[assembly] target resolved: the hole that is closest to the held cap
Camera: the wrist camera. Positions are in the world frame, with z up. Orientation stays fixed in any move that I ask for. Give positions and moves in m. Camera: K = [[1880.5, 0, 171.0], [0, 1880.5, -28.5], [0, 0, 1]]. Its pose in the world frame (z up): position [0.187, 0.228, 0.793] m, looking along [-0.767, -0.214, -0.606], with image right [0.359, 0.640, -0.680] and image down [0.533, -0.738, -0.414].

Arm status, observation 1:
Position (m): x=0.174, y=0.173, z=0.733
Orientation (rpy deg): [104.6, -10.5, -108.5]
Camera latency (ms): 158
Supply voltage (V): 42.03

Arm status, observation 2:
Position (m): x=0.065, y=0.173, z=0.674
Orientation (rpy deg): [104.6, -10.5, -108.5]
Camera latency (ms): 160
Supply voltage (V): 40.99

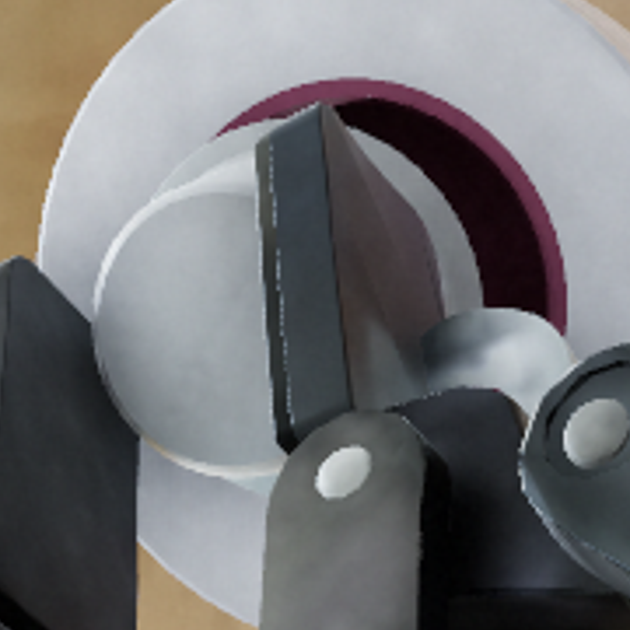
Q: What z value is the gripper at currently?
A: 0.674

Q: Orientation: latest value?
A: [104.6, -10.5, -108.5]

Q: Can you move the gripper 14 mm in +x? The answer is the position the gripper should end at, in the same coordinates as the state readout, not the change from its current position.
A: x=0.079, y=0.173, z=0.674

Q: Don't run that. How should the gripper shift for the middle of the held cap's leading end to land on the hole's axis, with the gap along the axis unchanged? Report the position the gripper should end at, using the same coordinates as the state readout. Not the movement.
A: x=0.067, y=0.178, z=0.673

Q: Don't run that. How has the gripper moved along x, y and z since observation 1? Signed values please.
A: x=-0.109, y=0.000, z=-0.059
